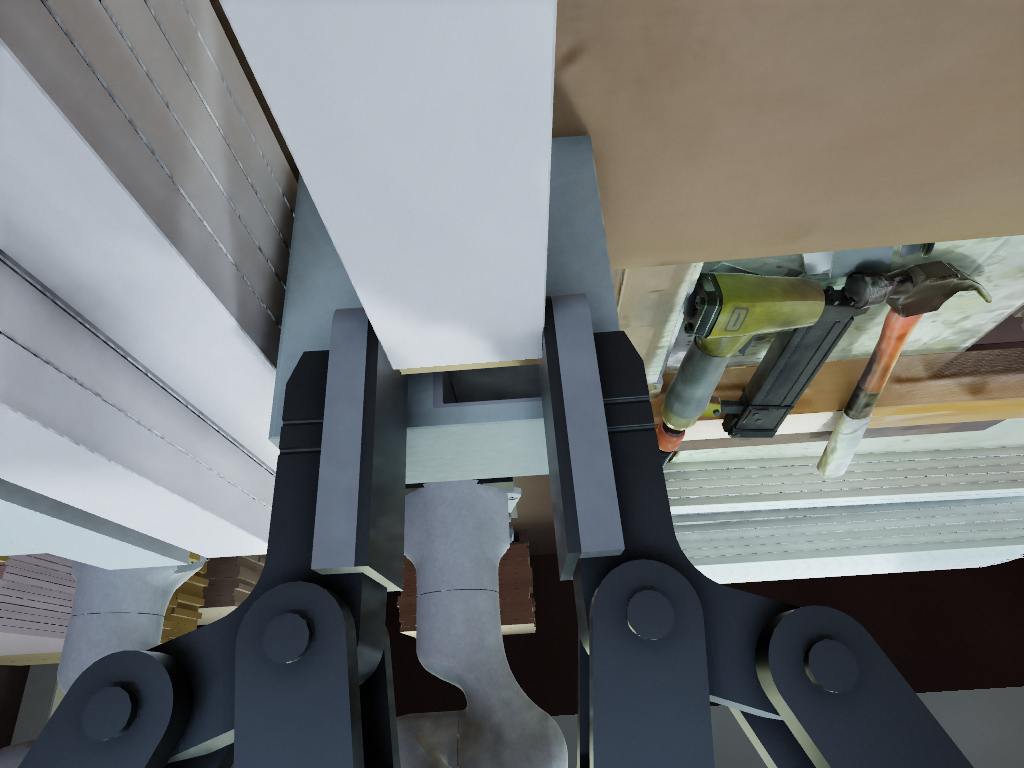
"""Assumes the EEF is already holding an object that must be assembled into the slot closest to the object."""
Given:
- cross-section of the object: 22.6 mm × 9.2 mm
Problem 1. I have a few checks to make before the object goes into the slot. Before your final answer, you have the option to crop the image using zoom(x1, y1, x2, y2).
zoom(240, 0, 820, 580)
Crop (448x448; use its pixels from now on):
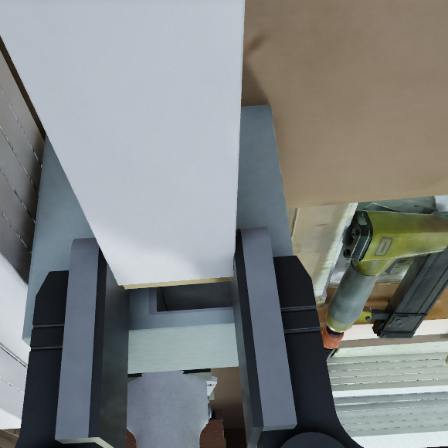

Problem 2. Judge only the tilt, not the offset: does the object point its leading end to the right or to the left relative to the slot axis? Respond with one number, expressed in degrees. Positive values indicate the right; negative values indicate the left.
0

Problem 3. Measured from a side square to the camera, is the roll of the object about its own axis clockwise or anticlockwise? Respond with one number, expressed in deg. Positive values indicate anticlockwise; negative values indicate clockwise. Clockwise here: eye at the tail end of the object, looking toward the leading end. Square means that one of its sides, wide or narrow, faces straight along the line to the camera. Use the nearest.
-7

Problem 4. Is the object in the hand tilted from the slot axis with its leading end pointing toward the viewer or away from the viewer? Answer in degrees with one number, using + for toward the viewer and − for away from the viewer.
-2

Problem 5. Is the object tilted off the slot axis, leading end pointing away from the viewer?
Yes

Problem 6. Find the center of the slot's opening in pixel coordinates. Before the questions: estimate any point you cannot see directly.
[208, 288]

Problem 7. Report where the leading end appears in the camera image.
[177, 275]

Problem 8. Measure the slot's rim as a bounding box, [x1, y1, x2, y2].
[156, 265, 262, 311]

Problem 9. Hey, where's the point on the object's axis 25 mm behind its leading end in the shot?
[164, 206]

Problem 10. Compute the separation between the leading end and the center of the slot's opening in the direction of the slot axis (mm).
8

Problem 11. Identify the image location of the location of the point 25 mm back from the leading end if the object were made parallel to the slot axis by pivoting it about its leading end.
[162, 203]

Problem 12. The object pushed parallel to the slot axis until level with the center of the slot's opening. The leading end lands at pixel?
[181, 293]
